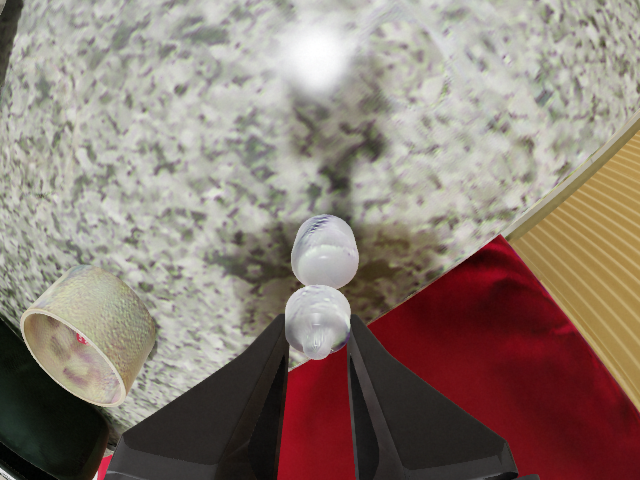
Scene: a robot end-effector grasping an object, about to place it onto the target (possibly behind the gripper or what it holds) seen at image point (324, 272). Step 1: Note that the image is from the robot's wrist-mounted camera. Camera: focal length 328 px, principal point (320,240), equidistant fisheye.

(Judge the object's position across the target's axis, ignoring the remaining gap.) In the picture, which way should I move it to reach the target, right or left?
right
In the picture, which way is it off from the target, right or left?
left
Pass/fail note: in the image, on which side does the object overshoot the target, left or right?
Left
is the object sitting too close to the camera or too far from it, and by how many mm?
too far from the camera, 1.9 mm
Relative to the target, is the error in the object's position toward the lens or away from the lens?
Away from the lens
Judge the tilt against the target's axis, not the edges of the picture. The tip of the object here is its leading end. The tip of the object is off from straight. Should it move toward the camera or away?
away
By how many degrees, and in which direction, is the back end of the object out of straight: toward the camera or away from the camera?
2.1°, away from the camera
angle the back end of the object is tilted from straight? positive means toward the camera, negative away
-2.1°
